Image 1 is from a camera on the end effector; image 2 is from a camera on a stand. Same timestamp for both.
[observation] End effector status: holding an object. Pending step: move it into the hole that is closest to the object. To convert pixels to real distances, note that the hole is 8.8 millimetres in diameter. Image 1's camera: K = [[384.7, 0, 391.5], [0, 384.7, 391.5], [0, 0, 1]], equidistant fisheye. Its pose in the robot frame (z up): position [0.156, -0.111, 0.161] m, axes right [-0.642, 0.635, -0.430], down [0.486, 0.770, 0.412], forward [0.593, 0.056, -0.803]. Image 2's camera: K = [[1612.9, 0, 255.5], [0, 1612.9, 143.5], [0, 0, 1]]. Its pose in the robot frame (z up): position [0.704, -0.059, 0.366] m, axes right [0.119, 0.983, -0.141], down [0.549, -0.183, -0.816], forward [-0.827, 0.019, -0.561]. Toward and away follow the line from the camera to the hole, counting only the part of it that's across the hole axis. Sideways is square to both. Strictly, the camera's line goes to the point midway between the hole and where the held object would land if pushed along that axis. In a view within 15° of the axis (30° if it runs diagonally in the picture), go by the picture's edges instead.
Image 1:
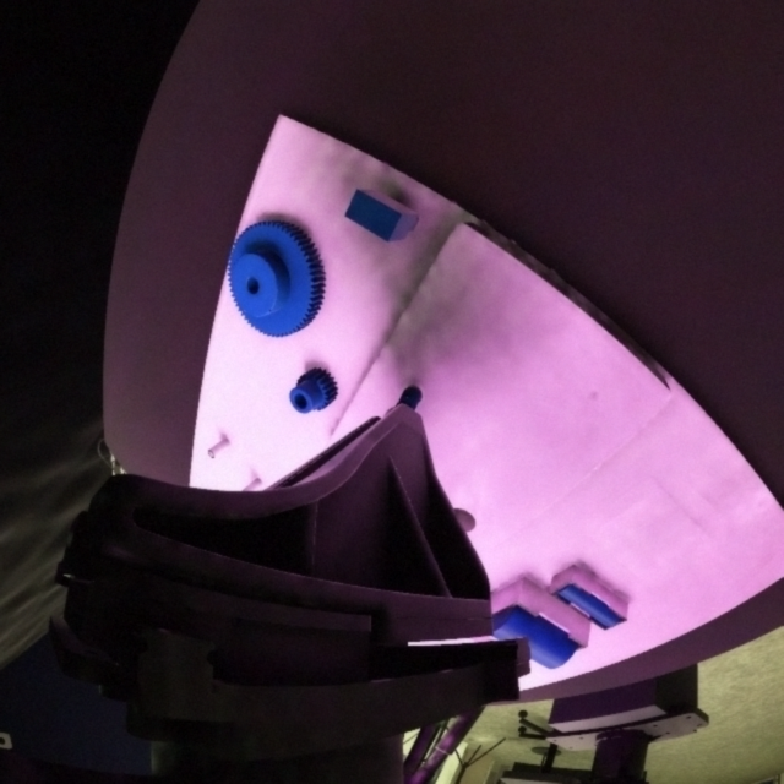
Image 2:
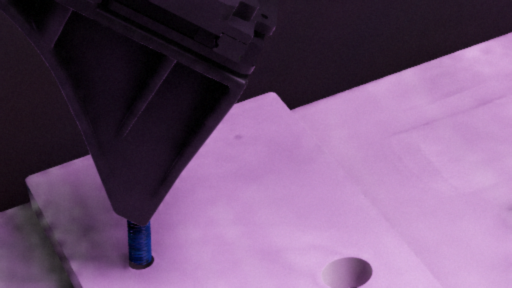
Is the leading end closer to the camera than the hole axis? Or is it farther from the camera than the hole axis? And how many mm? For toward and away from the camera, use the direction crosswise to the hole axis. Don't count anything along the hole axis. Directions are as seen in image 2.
Farther, 0.2 mm
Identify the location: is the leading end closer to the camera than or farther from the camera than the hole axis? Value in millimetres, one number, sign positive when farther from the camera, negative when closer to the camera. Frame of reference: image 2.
0.2
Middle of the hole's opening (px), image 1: (412,394)
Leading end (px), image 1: (412,394)
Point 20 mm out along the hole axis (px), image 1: (393,414)
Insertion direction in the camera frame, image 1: [0.43, -0.41, 0.80]
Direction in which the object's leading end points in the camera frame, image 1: [0.29, -0.49, 0.83]
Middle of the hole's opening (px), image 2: (141,261)
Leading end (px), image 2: (140,259)
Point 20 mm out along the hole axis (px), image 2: (130,216)
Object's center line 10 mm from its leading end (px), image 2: (139,235)
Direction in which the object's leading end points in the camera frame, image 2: [0.00, 0.87, 0.49]
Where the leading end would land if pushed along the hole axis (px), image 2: (140,261)
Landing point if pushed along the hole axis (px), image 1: (412,393)
